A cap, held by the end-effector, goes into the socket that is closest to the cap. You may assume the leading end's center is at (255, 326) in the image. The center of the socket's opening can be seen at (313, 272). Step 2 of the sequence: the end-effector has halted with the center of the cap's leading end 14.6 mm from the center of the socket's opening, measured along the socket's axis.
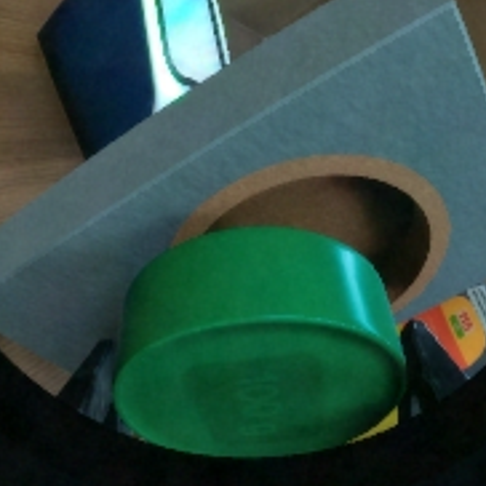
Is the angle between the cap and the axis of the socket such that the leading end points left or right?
right
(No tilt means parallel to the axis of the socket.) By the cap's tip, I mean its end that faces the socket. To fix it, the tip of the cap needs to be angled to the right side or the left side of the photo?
It needs to be angled to the left side.
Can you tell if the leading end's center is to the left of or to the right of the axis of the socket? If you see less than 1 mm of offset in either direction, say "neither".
left
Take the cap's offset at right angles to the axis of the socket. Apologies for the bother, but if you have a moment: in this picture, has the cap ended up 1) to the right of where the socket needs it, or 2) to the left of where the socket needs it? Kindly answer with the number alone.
2
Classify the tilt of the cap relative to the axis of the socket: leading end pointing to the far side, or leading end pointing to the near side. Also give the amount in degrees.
5° to the far side
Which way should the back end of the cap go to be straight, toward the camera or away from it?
Away from the camera, by 5°.
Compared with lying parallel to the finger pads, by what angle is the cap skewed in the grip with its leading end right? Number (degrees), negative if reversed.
-2
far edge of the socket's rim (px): (320, 336)
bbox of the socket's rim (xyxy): [187, 175, 430, 340]
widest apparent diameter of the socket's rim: 249 px
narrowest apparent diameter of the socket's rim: 157 px
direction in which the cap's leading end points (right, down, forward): [-0.06, -0.58, 0.81]
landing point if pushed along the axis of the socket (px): (248, 281)
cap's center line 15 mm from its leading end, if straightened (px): (262, 378)
